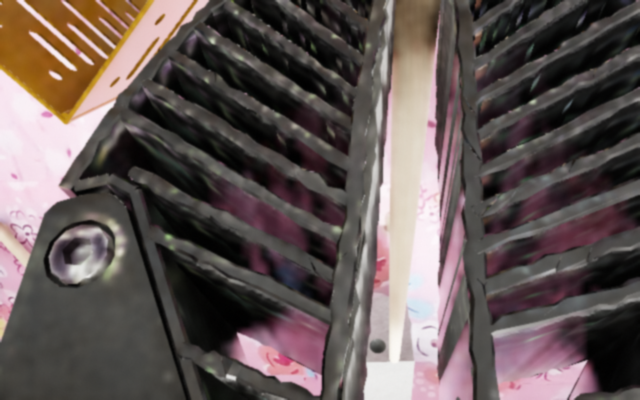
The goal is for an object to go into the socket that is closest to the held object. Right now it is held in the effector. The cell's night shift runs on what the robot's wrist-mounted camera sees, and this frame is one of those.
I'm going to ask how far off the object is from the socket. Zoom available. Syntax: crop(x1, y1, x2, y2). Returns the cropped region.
crop(330, 290, 440, 400)
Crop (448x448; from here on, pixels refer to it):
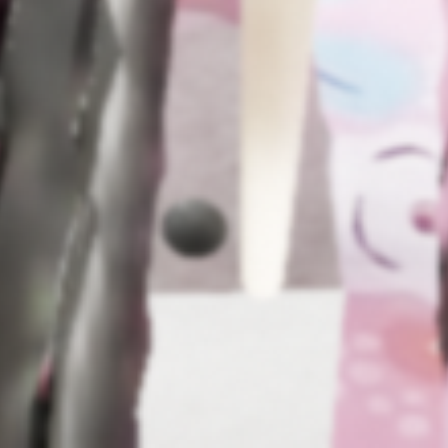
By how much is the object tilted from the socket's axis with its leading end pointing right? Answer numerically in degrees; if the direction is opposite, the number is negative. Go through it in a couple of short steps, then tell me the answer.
Leading end at [261, 280]
50 mm back along its center line: [271, 128]
If it were straight, that would be at [272, 9]
The difference has a component of 0.6 px left
At about 11.3 px/mm, that's 0.6 / 11.3 = 0.1 mm
Its back end leans asin(0.1 / 50) = 0° that way
Final answer: 0
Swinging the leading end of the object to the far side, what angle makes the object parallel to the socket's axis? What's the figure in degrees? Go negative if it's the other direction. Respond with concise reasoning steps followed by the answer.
If it were straight, the object would be seen about 28° from end-on
It's seen about 15° from end-on
Its back end leans 28 - 15 = 13° to the near side, so its leading end points to the far side
Final answer: -13
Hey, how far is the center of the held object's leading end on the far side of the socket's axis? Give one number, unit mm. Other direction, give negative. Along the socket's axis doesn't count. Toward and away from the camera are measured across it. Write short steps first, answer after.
Leading end at [261, 280], socket at [194, 228]
Gap along the axis ≈ 3.2 mm
Pushed straight in, it lands at [261, 295]
Its miss has a component of 63.1 px to the near side
Scale that way ≈ 8.31 px/mm
Offset = 63.1 / 8.31 = 7.6 mm
Final answer: -7.6
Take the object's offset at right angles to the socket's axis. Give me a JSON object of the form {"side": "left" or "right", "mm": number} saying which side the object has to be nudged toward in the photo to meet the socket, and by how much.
{"side": "left", "mm": 7.4}
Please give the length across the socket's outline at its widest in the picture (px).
67
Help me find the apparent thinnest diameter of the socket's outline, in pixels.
60
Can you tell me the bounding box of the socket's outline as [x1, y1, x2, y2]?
[160, 198, 227, 258]
